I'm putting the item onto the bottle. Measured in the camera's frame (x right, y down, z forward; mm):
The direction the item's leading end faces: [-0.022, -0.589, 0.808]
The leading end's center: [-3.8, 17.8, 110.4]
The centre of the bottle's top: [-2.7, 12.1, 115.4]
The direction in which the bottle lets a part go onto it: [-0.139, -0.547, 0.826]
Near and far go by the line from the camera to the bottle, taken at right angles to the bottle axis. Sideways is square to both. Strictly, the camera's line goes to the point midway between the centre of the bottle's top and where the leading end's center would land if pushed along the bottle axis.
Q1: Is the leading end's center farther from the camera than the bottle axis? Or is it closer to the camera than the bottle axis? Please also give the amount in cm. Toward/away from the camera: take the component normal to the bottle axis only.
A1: 0.17 cm farther

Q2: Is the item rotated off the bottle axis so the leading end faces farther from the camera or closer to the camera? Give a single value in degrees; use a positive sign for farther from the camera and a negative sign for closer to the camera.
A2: -2

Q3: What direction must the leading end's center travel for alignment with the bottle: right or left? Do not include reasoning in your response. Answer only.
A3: Right

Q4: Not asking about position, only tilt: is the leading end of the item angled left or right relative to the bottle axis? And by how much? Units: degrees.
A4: 7° right
